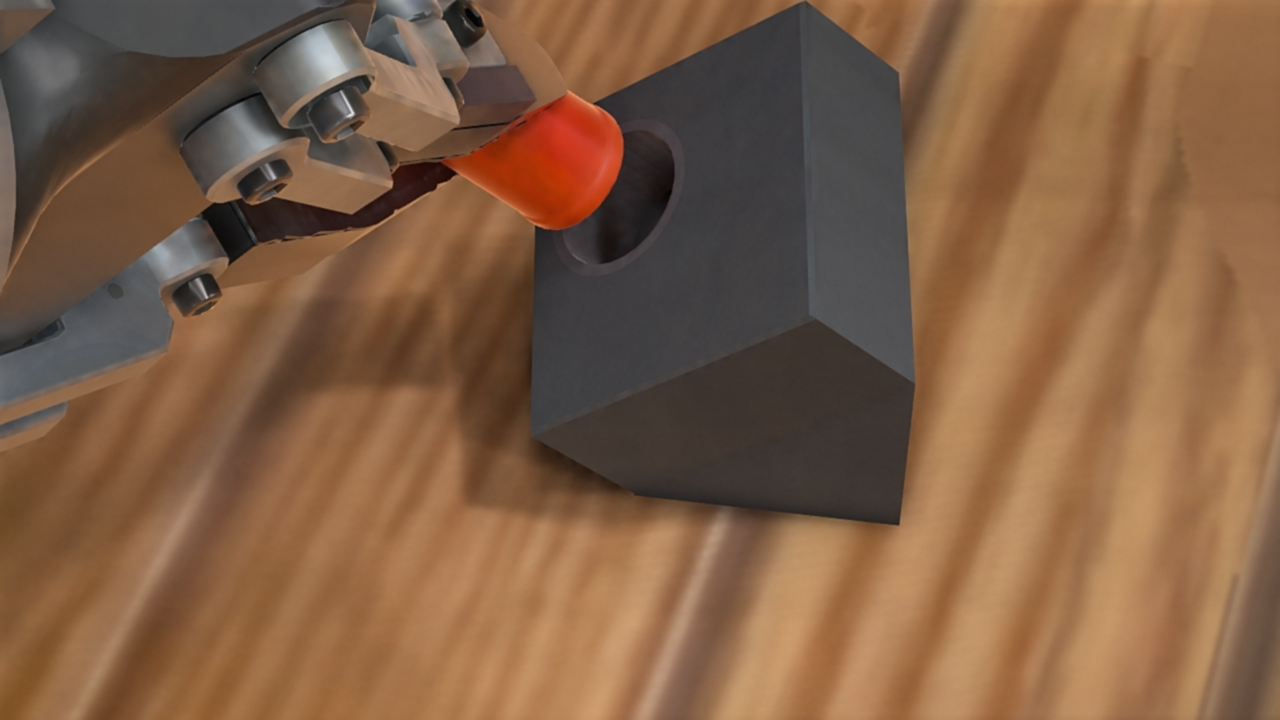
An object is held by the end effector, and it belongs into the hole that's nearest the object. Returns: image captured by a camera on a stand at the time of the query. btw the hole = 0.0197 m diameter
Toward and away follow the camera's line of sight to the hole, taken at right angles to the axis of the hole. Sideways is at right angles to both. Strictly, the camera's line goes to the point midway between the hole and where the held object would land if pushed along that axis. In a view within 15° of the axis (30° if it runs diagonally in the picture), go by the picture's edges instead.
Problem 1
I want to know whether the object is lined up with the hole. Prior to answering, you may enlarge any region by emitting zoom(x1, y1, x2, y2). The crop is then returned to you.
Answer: zoom(460, 80, 700, 320)
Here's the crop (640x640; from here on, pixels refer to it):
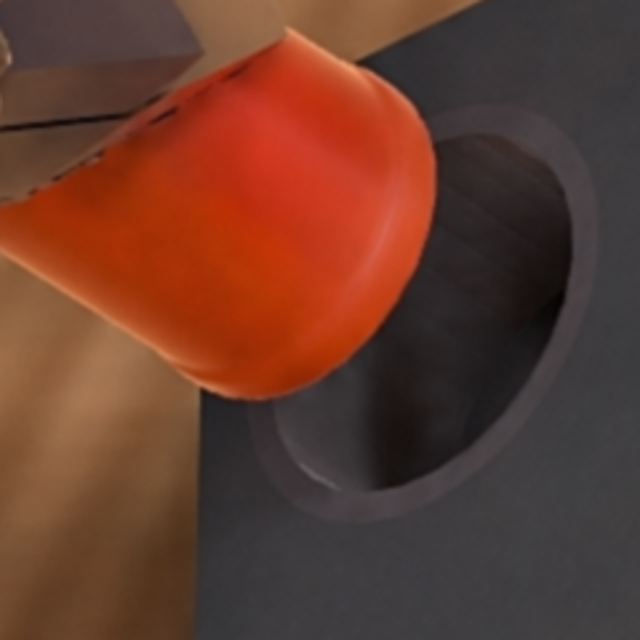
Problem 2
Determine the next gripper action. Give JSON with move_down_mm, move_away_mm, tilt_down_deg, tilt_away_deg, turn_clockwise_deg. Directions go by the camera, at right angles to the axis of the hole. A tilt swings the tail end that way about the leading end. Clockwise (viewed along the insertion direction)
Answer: {"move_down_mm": -0.2, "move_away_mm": -0.2, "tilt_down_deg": -1, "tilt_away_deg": 1, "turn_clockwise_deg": 0}
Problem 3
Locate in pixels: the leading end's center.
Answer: (303, 240)
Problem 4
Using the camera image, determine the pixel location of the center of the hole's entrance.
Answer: (419, 311)
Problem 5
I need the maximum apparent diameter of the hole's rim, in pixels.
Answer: 392 px
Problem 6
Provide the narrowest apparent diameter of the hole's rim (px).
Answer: 249 px
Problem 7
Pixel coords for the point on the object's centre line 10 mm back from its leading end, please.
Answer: (169, 155)
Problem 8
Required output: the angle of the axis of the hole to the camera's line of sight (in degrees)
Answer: 50.5 degrees
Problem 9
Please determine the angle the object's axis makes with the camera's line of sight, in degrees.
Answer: 50.2 degrees
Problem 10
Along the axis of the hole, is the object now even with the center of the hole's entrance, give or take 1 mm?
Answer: no
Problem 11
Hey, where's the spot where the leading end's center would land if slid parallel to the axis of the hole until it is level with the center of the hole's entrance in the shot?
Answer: (415, 313)
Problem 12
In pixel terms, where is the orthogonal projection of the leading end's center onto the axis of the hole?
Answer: (307, 238)
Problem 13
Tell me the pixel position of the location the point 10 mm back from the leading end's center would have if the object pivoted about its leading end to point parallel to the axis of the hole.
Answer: (167, 151)
